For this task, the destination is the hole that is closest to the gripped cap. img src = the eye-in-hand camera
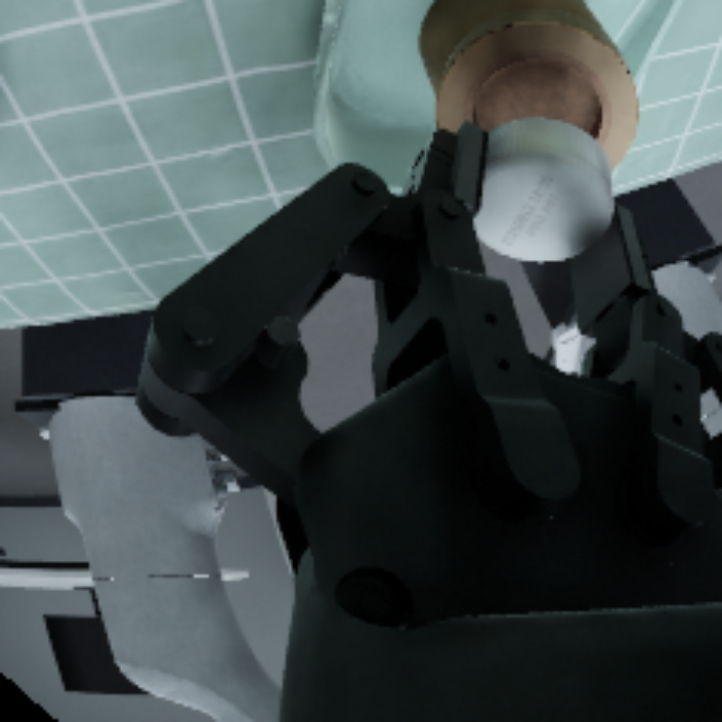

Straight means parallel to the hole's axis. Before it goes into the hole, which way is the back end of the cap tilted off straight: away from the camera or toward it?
The back end is tilted 6° away from the camera.
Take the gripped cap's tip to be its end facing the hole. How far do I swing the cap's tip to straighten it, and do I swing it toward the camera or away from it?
6°, away from the camera
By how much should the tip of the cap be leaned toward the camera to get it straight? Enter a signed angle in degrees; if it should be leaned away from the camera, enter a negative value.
-6°
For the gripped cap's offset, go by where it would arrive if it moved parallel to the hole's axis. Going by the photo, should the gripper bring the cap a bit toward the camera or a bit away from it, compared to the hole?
A bit toward the camera, 3.0 mm.
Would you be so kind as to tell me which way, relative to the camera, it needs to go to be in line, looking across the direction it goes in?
Toward the camera
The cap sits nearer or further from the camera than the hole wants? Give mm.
Further, 3.0 mm.
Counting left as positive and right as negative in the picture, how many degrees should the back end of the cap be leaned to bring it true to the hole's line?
-5°
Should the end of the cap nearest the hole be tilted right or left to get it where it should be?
left
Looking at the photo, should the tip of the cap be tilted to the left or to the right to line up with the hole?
To the left.
